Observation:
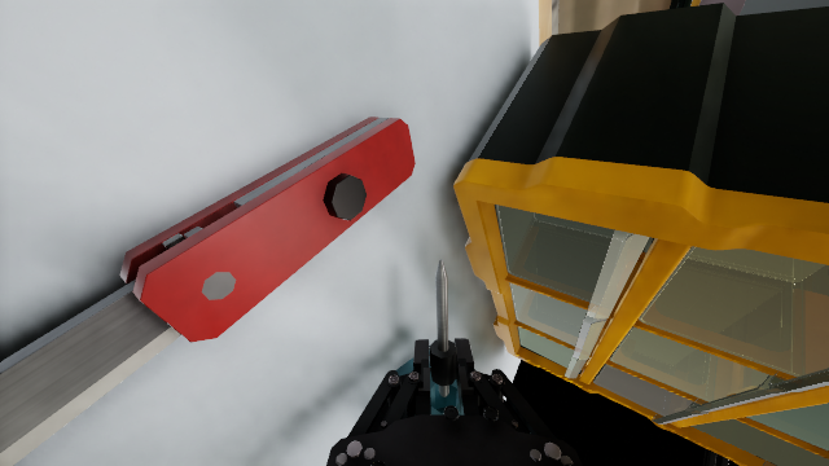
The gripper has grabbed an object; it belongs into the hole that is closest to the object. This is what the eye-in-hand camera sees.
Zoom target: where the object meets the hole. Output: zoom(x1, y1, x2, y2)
zoom(400, 290, 530, 420)
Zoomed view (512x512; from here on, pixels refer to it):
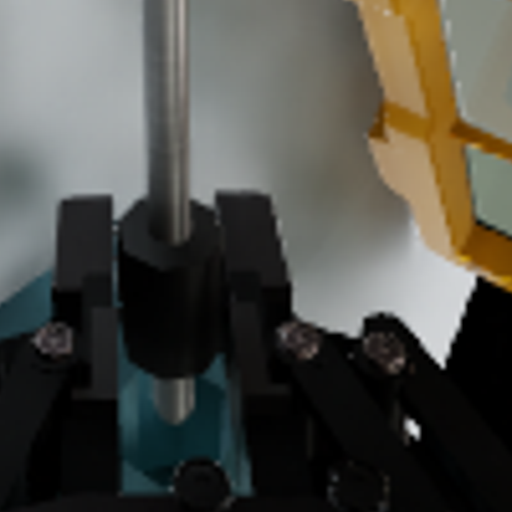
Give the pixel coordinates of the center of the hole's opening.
(172,422)
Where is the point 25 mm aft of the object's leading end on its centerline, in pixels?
(170,284)
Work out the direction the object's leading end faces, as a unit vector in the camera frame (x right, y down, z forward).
[0.05, 0.93, 0.36]
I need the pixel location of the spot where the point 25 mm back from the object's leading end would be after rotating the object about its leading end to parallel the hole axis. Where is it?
(173,307)
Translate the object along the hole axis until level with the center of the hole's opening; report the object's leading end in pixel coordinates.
(173,423)
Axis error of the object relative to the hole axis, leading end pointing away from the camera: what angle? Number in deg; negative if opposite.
-9
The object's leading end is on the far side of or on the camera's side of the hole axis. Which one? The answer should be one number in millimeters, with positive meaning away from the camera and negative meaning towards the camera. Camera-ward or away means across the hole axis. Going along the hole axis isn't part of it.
-0.1
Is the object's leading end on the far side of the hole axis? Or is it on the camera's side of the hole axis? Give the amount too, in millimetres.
0.1 mm to the camera's side
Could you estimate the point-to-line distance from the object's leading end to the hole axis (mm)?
0.2
